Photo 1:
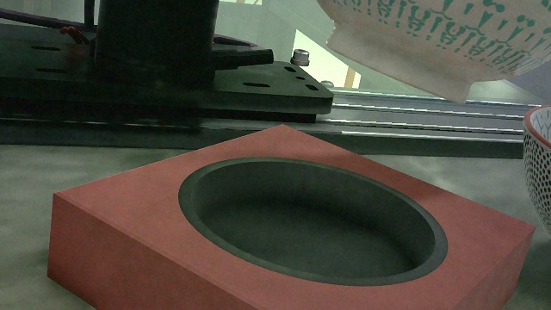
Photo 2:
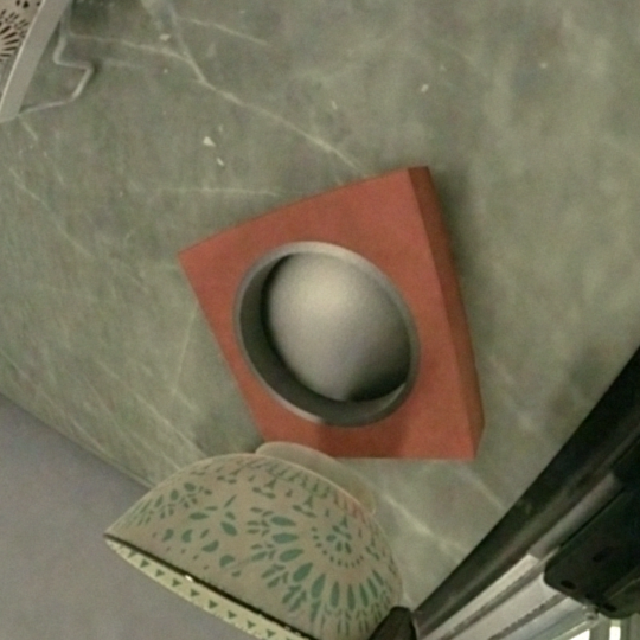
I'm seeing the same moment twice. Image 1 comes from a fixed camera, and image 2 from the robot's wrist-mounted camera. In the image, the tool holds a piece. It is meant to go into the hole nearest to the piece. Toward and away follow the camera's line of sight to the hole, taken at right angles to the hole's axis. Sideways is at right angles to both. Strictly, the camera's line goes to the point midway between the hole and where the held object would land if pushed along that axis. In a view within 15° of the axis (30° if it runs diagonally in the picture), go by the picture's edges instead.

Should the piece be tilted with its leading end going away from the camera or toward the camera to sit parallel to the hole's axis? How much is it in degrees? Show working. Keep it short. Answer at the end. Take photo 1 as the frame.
Leading end at x=393, y=74
20 mm back along its center line: x=417, y=21
If it were straight, that would be at x=407, y=19
The difference has a component of 1.5 px away from the camera
At about 0.46 px/mm, that's 1.5 / 0.46 = 3.3 mm
Its rear end leans asin(3.3 / 20) = 9° that way, so its leading end points toward the camera
=> 9° away
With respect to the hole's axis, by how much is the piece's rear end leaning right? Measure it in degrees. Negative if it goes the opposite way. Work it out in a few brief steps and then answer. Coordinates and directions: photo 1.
Leading end at x=393, y=74
20 mm back along its center line: x=417, y=21
If it were straight, that would be at x=407, y=19
The difference has a component of 10.4 px right
At about 2.9 px/mm, that's 10.4 / 2.9 = 3.6 mm
Its rear end leans asin(3.6 / 20) = 10° that way, so its leading end points left
=> +10
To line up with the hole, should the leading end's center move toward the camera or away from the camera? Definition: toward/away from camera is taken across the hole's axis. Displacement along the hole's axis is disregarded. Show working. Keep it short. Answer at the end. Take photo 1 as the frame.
Photo 1: leading end at x=393, y=74, hole at x=313, y=211
Photo 2: leading end at x=314, y=482, hole at x=318, y=342
Let g be the gap along the axis, d the offset away from photo 1's camera, and s the offset to the right in photo 1
s ≈ 16.0 mm
In photo 1 it looks 53.7 mm out along the axis: 0.91 g + 0.42 d - 0.02 s = 53.7
In photo 2 it looks 39.0 mm across the axis (right is positive): 1.0 d - 0.06 s = 39.0
Solving: g = 40.9 mm, d = 40.0 mm
=> toward
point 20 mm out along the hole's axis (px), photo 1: x=325, y=155
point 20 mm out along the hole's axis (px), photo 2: x=295, y=364
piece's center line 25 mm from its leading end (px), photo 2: x=287, y=535
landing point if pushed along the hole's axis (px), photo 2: x=354, y=425
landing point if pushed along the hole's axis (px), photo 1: x=368, y=178
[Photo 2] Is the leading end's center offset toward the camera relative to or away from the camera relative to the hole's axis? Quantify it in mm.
24.1 mm away
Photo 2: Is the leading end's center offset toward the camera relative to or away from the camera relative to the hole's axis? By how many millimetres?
24.1 mm away
